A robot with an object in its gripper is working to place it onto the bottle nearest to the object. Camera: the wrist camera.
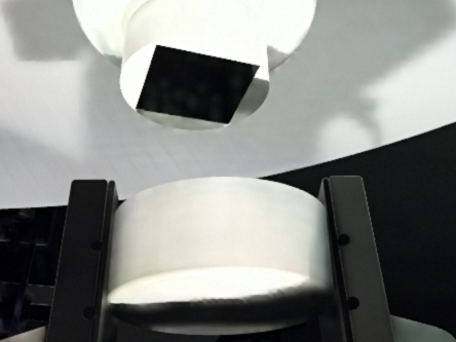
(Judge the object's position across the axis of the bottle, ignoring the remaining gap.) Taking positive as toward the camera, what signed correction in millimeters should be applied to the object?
+4 mm
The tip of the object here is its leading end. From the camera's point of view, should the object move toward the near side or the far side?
Toward the near side.
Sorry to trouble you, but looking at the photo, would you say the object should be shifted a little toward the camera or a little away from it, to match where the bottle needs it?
toward
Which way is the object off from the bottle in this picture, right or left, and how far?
Right, 5 mm
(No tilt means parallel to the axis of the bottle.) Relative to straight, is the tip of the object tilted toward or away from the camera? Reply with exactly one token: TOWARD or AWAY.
TOWARD
